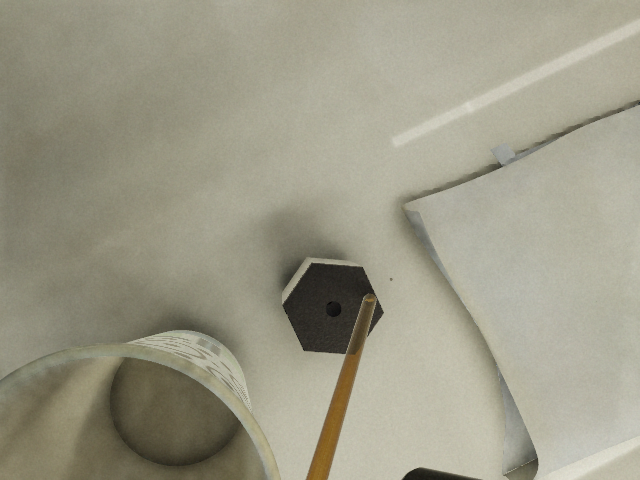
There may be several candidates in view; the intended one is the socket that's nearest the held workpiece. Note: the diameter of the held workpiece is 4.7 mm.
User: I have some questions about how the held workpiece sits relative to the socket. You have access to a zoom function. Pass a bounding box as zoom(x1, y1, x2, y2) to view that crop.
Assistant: zoom(280, 230, 420, 370)
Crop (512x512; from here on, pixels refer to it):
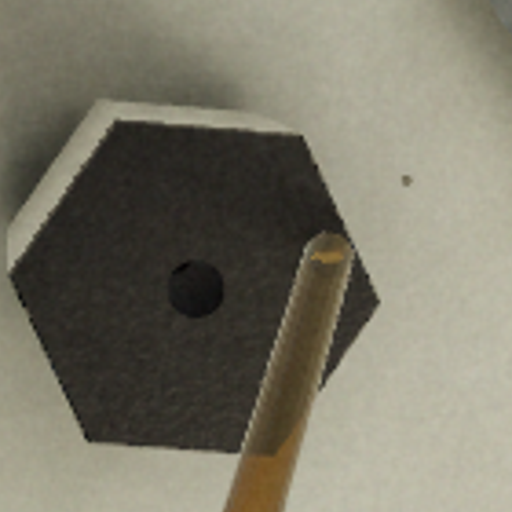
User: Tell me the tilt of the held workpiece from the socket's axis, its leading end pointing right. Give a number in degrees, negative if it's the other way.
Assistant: +14.7
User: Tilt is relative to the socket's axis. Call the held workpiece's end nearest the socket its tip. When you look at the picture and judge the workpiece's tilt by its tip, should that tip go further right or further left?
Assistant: The tip should go further left.
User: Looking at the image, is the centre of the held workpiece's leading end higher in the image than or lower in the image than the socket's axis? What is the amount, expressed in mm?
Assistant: higher, 4.1 mm
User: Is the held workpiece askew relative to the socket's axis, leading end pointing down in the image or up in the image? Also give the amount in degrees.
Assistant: up, 18.5 deg
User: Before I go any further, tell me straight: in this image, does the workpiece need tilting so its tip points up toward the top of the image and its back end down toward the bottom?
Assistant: No
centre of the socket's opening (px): [195, 289]
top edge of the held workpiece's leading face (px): [329, 229]
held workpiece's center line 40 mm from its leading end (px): [270, 453]
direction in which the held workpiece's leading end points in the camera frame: [0.20, -0.33, 0.92]
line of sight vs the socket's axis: 8.6 deg
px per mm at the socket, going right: 9.9
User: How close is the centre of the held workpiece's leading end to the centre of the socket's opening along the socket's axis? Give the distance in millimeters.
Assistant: Hard to tell from nearly end-on: about 0 to 11 mm. A look from the side would settle it.
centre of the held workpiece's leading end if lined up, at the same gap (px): [199, 294]
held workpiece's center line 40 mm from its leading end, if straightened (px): [399, 304]
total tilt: 24.0 deg
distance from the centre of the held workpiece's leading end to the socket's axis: 13.7 mm
